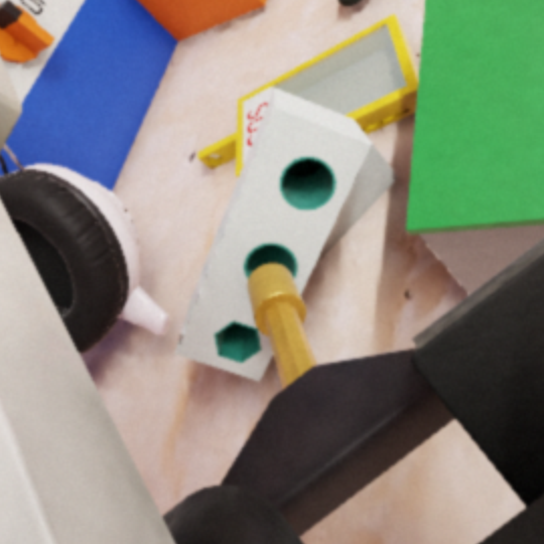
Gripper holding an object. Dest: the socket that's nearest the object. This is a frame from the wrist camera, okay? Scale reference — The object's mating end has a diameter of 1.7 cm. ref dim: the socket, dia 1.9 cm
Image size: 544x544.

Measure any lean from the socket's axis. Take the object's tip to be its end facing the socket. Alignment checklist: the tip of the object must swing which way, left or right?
right

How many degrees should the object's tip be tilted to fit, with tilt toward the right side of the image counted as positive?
10°

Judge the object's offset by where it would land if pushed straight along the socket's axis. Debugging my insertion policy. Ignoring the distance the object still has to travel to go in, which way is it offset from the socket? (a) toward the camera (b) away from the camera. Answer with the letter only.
a

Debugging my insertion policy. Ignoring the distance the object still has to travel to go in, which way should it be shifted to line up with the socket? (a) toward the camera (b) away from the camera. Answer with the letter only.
b

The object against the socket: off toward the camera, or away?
toward the camera
